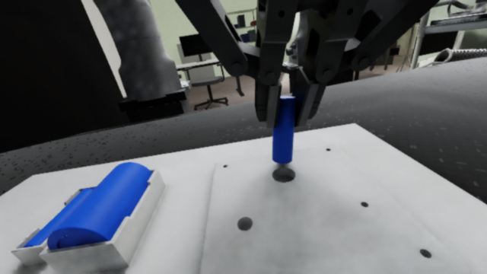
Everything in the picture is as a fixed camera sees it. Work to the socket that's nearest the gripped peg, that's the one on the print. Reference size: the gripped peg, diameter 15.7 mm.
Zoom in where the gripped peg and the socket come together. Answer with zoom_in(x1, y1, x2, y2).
zoom_in(240, 90, 360, 210)
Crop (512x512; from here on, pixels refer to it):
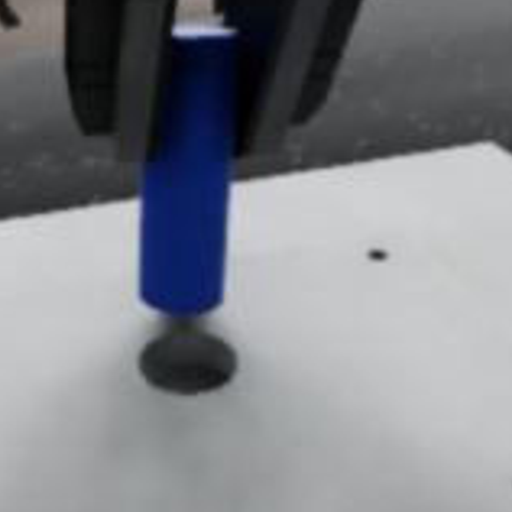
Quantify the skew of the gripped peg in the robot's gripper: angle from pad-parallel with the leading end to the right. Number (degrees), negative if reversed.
-1
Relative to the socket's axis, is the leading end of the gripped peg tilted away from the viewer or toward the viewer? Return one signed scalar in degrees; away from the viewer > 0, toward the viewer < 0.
-10
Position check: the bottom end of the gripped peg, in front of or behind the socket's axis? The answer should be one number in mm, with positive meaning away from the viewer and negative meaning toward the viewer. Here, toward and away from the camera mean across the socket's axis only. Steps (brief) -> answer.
Leading end at (180, 298), socket at (187, 360)
Gap along the axis ≈ 5.7 mm
Pushed straight in, it lands at (182, 322)
Its miss has a component of 38.1 px away from the viewer
Scale that way ≈ 3.33 px/mm
Offset = 38.1 / 3.33 = 11.4 mm
Answer: +11.4
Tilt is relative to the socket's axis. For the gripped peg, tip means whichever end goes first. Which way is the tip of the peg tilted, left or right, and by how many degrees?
Left, 6 degrees
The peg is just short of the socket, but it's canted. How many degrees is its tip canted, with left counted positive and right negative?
+6°
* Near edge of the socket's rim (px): (189, 393)
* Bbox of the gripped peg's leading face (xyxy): [138, 281, 223, 316]
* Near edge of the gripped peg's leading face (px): (182, 316)
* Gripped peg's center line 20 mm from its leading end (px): (184, 195)
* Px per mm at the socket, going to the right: 5.7
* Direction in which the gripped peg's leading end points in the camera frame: [0.03, 0.95, 0.30]
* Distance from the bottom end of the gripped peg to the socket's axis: 11.4 mm
